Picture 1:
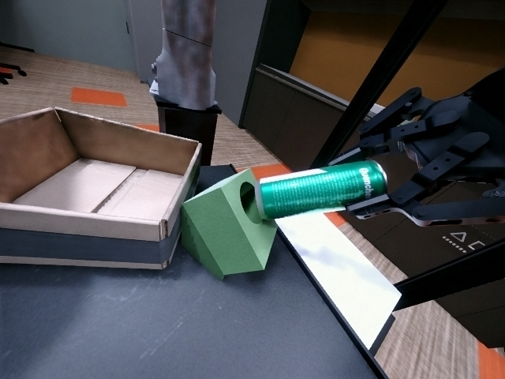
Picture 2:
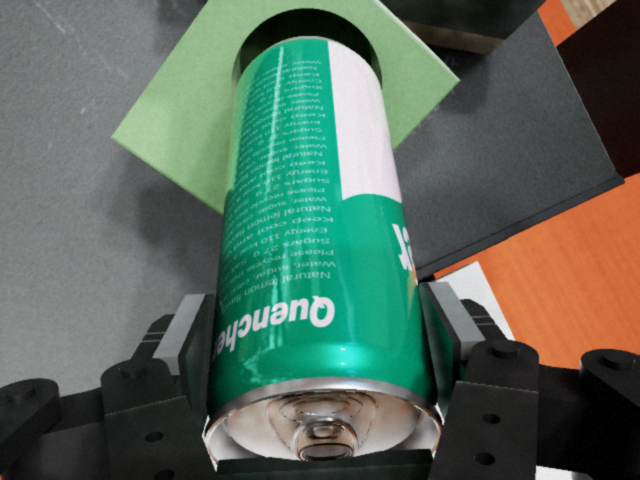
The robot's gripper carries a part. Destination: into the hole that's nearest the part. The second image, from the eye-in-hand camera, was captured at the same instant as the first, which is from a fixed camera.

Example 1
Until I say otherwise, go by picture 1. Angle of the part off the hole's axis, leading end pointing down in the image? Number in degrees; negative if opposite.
-10
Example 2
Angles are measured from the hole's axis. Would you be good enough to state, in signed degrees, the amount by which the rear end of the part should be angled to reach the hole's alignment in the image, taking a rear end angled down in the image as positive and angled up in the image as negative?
-10°
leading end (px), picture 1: [258, 200]
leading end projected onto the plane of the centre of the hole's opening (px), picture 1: [252, 202]
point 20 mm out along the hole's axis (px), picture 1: [266, 197]
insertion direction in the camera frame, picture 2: [-0.03, -0.48, 0.88]
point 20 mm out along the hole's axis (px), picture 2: [307, 103]
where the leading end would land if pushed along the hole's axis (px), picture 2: [307, 87]
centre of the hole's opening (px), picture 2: [307, 88]
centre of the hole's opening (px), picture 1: [252, 202]
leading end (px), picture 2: [308, 93]
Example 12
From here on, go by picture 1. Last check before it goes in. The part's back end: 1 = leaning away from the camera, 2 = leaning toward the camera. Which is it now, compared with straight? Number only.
1
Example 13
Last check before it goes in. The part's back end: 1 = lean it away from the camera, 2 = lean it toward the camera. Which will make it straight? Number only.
2
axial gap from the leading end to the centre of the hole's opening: 8.5 mm
